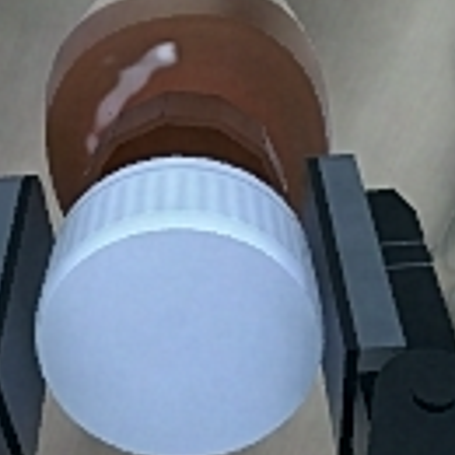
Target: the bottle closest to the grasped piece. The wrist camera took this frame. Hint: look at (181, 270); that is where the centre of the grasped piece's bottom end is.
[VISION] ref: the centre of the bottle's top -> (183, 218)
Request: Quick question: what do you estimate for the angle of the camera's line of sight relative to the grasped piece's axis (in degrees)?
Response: 31
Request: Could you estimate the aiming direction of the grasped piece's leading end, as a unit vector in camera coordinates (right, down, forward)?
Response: [-0.01, -0.46, 0.89]
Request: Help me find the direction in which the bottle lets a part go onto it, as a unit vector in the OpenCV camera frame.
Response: [0.01, -0.34, 0.94]
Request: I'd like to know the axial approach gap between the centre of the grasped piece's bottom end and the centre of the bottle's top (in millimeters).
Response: 5.8
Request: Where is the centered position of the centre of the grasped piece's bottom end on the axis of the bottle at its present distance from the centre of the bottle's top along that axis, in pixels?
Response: (182, 231)
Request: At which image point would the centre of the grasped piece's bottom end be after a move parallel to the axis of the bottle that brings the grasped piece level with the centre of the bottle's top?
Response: (182, 255)
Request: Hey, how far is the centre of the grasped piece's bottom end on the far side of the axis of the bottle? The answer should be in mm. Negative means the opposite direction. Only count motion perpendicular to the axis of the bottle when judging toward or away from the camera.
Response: 6.2
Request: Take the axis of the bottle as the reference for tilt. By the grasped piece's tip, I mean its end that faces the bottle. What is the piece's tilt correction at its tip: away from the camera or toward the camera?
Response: The tip needs 7° away from the camera.
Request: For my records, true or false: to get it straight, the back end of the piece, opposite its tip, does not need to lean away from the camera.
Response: True
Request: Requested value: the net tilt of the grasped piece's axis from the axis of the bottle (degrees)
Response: 7
